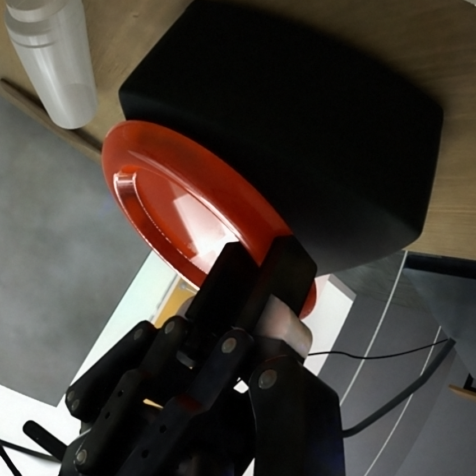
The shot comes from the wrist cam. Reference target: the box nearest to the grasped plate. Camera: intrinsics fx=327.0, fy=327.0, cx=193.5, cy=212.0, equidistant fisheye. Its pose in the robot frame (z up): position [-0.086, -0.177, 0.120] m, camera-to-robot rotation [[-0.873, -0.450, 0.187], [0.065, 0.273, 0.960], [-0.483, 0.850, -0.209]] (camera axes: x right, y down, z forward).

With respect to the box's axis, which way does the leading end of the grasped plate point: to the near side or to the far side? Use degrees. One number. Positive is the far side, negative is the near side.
12

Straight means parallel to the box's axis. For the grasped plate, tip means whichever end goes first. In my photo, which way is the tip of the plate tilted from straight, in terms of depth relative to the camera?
Away from the camera

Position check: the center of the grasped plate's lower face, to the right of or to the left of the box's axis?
left

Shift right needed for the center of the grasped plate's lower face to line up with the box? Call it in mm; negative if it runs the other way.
18.1

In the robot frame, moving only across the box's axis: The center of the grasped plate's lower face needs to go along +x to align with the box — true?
no

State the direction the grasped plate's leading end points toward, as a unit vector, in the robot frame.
[-0.19, 0.22, -0.95]

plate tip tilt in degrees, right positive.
12

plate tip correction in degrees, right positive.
-12

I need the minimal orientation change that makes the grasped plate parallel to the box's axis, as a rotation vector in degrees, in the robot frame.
[-13, -11, 0]

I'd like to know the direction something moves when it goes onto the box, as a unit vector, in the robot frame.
[0.00, 0.00, -1.00]
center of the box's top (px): (245, 215)
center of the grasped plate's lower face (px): (199, 233)
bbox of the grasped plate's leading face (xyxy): [108, 118, 316, 318]
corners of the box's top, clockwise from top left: (98, 76), (441, 241), (311, 281), (163, 204)
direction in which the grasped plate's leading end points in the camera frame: [0.65, -0.66, 0.38]
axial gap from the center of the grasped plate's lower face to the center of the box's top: 22.4 mm
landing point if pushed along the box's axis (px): (218, 199)
